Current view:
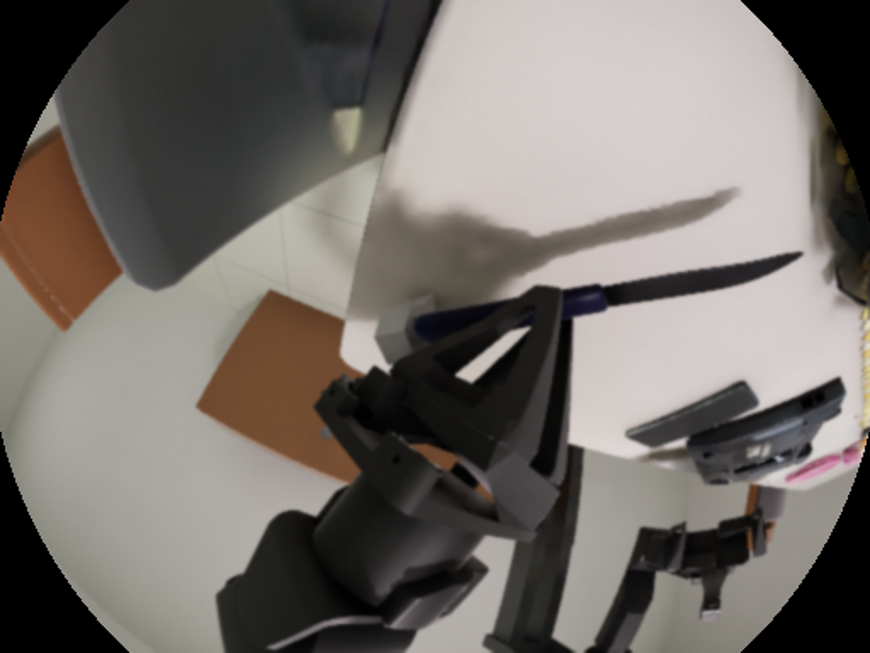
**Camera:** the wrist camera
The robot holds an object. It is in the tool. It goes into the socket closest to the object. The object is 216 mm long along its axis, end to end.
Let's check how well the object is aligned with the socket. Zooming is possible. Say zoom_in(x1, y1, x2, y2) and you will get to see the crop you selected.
zoom_in(380, 270, 550, 440)
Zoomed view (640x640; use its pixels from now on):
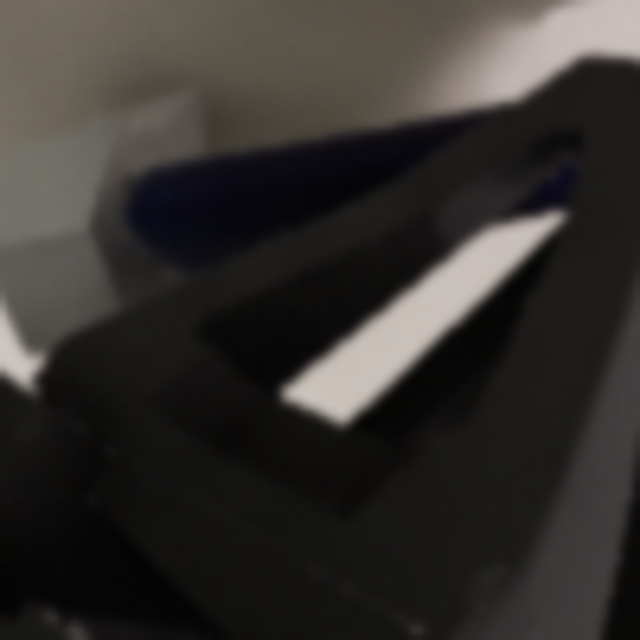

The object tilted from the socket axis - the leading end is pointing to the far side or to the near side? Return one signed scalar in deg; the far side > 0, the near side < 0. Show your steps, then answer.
If it were straight, the object would be seen about 54° from end-on
It's seen about 50° from end-on
Its rear end leans 54 - 50 = 4° to the near side, so its leading end points to the far side
Answer: +4

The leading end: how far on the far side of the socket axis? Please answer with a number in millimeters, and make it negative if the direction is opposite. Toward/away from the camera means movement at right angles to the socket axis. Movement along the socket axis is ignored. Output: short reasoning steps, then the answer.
Leading end at (146, 232), socket at (165, 232)
Gap along the axis ≈ 1.2 mm
Pushed straight in, it lands at (140, 233)
Its miss has a component of 25.5 px to the near side
Scale that way ≈ 3.49 px/mm
Offset = 25.5 / 3.49 = 7.3 mm
Answer: -7.3

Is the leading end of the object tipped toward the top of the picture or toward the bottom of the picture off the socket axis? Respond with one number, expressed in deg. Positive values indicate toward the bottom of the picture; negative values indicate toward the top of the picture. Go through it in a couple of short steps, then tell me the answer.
Leading end at (146, 232)
30 mm back along its center line: (296, 204)
If it were straight, that would be at (303, 202)
The difference has a component of 0.0 px toward the bottom of the picture
At about 6.65 px/mm, that's 0.0 / 6.65 = 0.0 mm
Its rear end leans asin(0.0 / 30) = 0° that way
Answer: 0

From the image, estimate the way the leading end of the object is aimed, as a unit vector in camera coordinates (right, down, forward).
[-0.78, 0.15, 0.60]

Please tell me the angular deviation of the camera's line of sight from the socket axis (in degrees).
55°

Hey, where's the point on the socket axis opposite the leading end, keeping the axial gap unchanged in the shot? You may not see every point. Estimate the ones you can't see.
(171, 231)
